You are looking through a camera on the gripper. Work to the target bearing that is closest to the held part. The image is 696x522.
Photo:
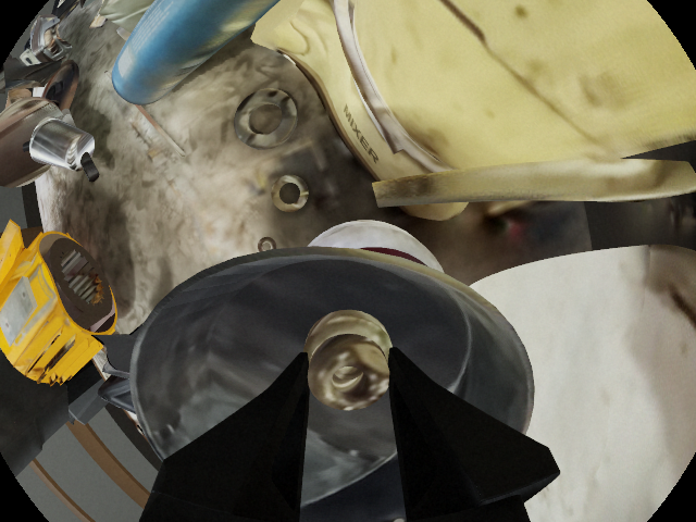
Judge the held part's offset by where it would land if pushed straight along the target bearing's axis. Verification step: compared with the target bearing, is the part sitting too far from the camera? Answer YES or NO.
YES
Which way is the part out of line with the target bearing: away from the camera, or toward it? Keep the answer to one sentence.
It is out of line away from the camera.
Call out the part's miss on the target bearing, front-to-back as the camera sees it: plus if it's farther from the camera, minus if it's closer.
+3.7 mm
